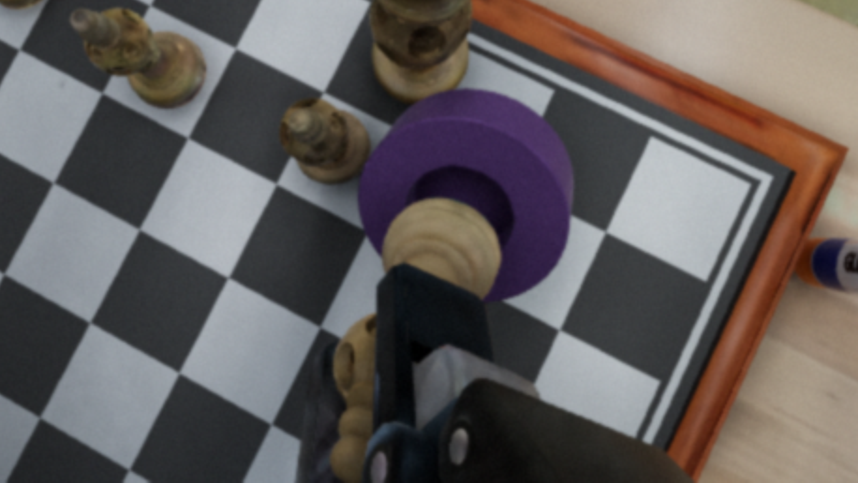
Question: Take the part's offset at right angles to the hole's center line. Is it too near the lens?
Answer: Yes
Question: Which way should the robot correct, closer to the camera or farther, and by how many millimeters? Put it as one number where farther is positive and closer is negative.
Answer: +3.2 mm
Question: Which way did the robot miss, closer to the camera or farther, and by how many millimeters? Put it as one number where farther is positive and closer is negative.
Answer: -3.2 mm
